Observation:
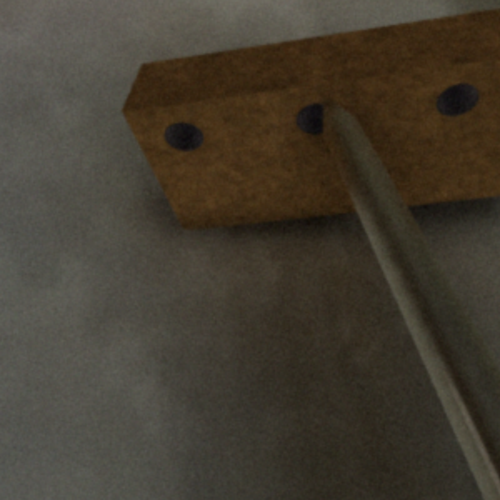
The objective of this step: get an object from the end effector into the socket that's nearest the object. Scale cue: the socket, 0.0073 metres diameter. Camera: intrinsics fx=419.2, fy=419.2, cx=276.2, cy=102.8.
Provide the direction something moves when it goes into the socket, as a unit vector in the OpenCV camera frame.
[-0.01, -0.63, 0.78]
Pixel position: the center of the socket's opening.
(316,119)
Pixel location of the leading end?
(327,103)
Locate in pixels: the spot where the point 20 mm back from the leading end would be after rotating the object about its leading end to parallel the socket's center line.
(341,187)
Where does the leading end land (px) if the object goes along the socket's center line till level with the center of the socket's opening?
(327,98)
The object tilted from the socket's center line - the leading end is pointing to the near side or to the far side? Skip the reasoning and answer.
far side
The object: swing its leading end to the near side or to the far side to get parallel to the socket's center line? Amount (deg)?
2.5° to the near side
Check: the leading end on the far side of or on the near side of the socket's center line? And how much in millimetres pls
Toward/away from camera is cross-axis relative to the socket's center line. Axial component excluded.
5 mm to the near side
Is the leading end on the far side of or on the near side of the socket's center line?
near side
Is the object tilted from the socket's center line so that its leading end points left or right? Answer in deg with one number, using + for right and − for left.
-10.9
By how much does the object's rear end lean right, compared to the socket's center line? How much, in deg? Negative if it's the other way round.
10.9
